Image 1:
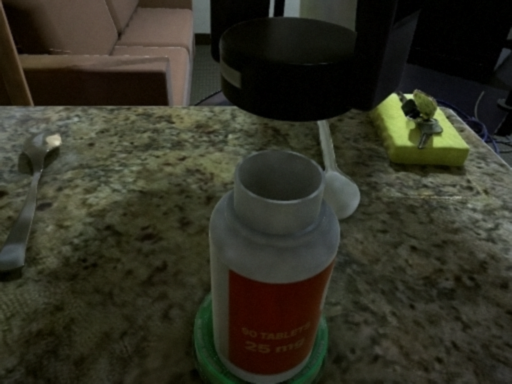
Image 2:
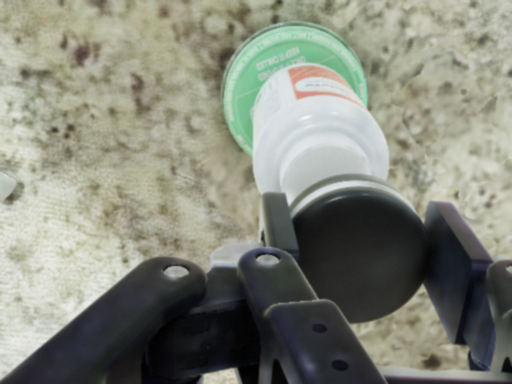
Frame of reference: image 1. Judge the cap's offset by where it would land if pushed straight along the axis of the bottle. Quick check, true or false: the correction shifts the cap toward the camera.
False
